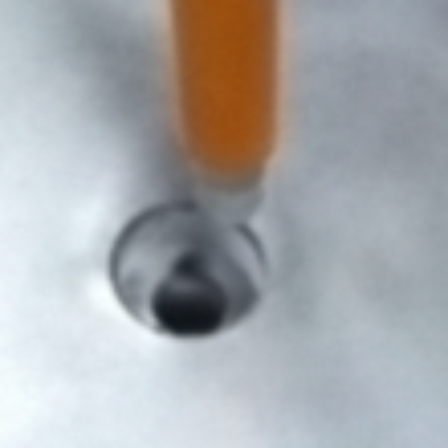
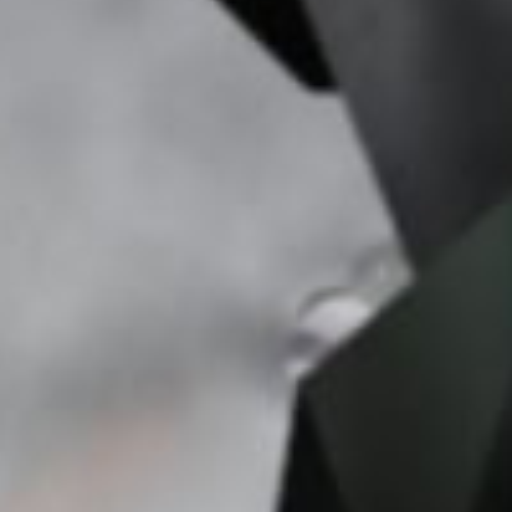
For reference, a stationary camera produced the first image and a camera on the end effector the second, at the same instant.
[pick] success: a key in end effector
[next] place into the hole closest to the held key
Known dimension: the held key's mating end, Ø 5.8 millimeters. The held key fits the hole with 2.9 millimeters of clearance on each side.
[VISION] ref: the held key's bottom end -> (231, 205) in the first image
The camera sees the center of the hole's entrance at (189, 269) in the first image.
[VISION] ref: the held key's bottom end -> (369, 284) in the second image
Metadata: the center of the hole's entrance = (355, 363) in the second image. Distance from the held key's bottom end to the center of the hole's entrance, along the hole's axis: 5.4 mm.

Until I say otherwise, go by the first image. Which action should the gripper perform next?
Move the key 3.3 mm to the left and 3.3 mm nearer to the camera. Then slide it straight in.
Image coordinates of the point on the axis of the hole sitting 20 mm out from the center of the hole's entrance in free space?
(188, 149)
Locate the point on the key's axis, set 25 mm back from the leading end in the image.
(225, 31)
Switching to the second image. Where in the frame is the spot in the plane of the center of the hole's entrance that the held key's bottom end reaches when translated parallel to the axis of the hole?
(325, 314)
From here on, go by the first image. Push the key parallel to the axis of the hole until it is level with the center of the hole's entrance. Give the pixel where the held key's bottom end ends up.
(229, 236)
